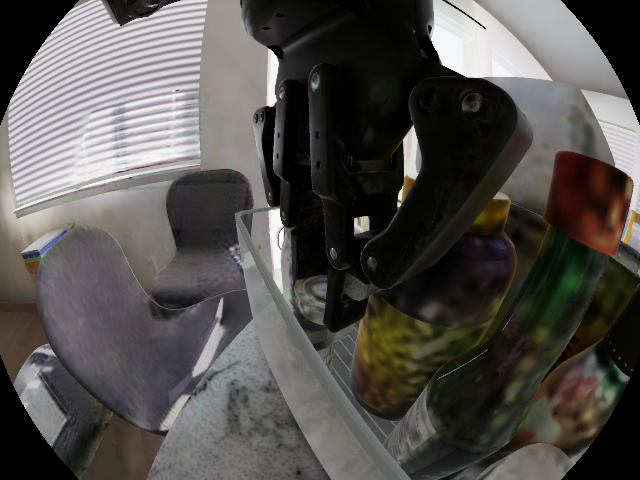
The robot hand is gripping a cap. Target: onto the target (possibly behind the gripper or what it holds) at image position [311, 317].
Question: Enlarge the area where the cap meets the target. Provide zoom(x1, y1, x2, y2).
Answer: zoom(280, 260, 400, 380)
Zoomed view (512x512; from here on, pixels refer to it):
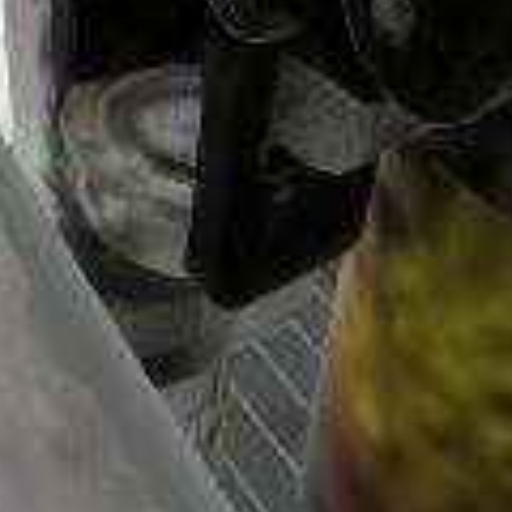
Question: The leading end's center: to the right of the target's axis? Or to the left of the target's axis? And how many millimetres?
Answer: 7 mm right
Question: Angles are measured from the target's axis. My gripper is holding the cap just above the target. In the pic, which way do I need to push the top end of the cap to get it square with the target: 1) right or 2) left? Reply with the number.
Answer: 2
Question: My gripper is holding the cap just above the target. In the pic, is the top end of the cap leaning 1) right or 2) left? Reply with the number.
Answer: 1
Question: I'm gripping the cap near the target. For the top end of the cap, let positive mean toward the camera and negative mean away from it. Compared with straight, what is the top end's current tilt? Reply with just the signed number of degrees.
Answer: -3
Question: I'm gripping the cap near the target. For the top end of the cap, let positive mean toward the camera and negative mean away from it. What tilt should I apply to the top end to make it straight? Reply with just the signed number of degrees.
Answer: 3
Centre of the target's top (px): [134, 246]
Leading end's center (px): [193, 205]
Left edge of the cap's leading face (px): [79, 191]
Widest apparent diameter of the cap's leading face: 228 px
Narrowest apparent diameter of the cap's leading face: 137 px
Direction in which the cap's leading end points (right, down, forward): [-0.15, 0.92, 0.37]
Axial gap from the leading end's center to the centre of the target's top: 7 mm
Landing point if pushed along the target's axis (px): [191, 243]
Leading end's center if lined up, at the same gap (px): [134, 208]
